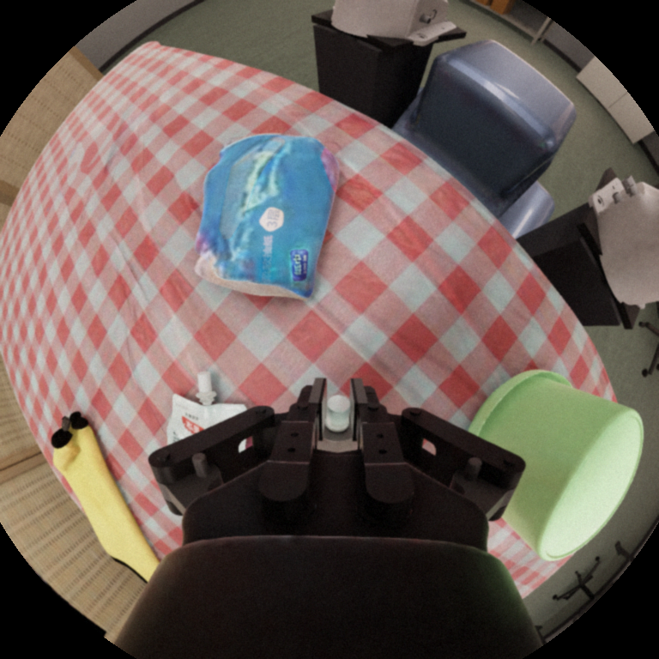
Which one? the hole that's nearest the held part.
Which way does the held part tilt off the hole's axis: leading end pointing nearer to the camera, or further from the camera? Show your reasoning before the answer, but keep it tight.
Leading end at (337, 422)
10 mm back along its center line: (338, 412)
If it were straight, that would be at (337, 411)
The difference has a component of 1.3 px nearer to the camera
At about 1.12 px/mm, that's 1.3 / 1.12 = 1.2 mm
Its tail end leans asin(1.2 / 10) = 7° that way, so its leading end points further from the camera
Answer: Further

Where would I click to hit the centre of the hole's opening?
(337, 424)

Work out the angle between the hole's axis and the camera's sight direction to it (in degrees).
44°

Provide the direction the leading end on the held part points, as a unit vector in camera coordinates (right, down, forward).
[-0.03, 0.84, 0.54]

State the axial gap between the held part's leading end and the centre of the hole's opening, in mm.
1.0 mm

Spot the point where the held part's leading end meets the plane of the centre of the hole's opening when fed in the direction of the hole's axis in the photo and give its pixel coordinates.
(337, 423)
